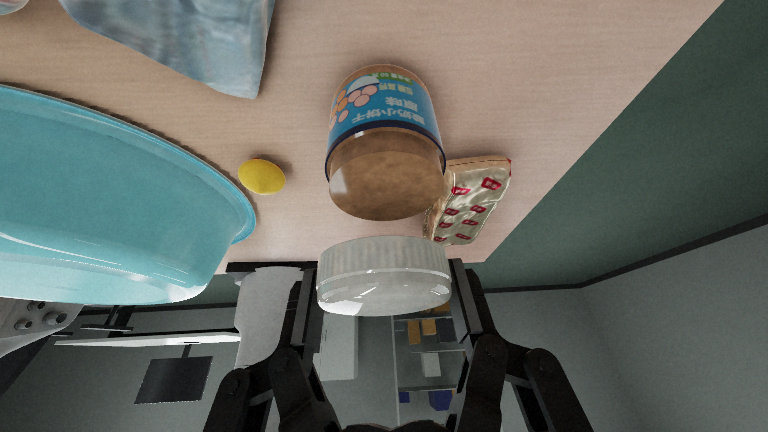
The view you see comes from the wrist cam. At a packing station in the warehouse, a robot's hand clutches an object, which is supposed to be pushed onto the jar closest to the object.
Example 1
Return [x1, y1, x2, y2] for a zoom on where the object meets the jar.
[240, 70, 480, 310]
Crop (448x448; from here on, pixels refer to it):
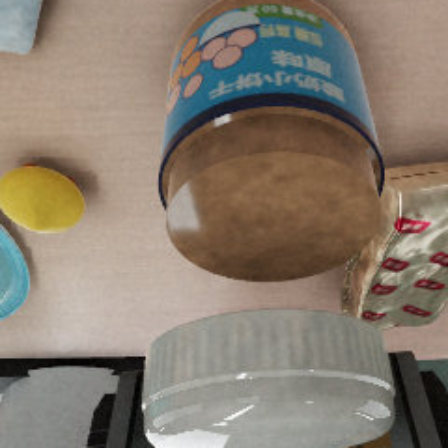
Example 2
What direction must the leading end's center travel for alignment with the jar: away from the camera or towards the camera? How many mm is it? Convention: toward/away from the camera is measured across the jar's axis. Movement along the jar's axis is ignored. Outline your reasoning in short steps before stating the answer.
Leading end at (266, 356), jar at (273, 230)
Gap along the axis ≈ 30.5 mm
Pushed straight on, it lands at (262, 269)
Its miss has a component of 38.0 px away from the camera
Scale that way ≈ 1.74 px/mm
Offset = 38.0 / 1.74 = 21.8 mm
=> Towards, 21.8 mm
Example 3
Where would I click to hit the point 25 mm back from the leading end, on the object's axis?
(271, 445)
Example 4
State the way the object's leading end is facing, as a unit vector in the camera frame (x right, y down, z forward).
[-0.06, -0.87, 0.49]
